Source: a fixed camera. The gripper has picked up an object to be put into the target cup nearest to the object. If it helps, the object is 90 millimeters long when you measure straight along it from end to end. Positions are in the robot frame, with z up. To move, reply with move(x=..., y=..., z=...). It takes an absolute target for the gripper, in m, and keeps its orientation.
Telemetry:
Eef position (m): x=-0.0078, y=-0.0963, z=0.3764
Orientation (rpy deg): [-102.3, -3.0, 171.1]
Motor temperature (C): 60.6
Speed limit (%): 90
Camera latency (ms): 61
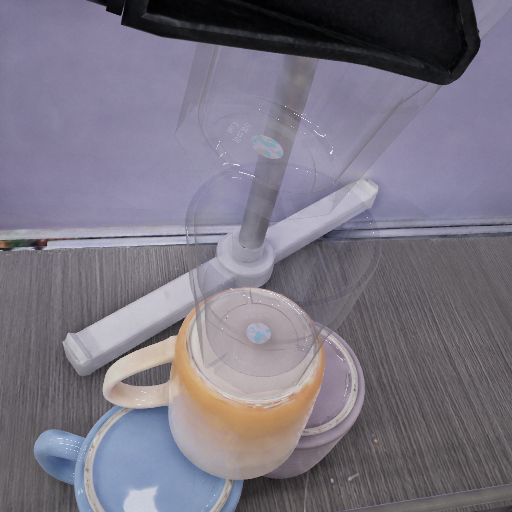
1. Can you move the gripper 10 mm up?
move(x=-0.0078, y=-0.0963, z=0.3864)
